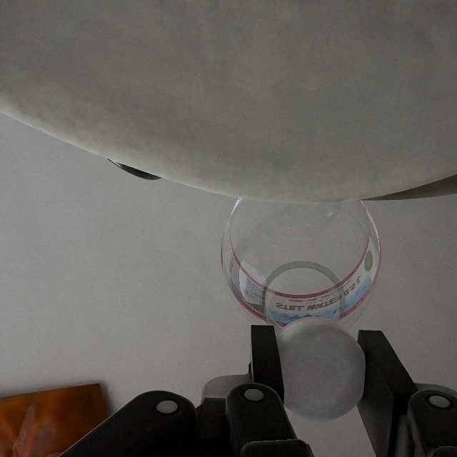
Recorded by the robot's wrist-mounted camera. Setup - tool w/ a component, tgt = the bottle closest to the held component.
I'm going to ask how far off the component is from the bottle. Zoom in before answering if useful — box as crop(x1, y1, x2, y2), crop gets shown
crop(200, 227, 430, 457)
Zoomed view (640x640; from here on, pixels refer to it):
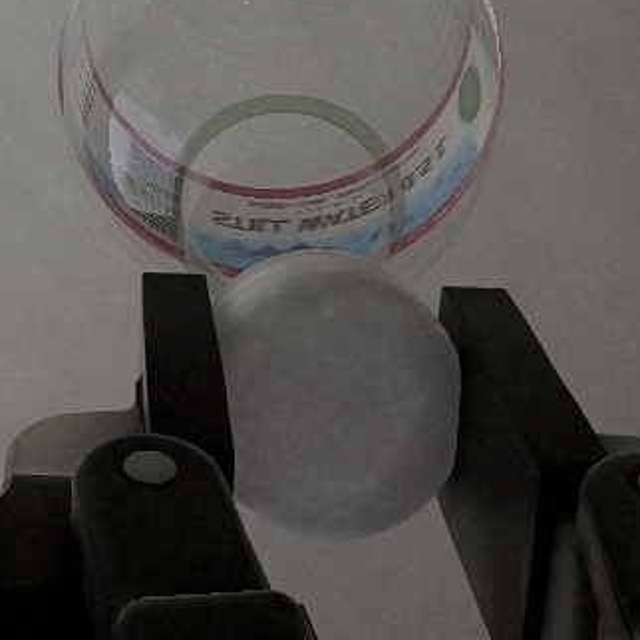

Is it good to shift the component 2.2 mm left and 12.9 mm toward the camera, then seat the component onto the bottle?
Not yet. Tilt the component's tail end 6 degrees left and 14 degrees away from the camera, pivoting on its leading end. Then make that move, and guide it straight on.
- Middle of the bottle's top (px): [286, 247]
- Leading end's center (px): [316, 379]
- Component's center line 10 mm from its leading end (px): [330, 406]
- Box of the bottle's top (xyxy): [184, 151, 390, 340]
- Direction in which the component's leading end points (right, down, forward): [0.02, -0.02, 1.00]
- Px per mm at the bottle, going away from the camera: 8.4
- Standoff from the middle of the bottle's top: 5.9 mm
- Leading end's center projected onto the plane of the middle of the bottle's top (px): [314, 352]
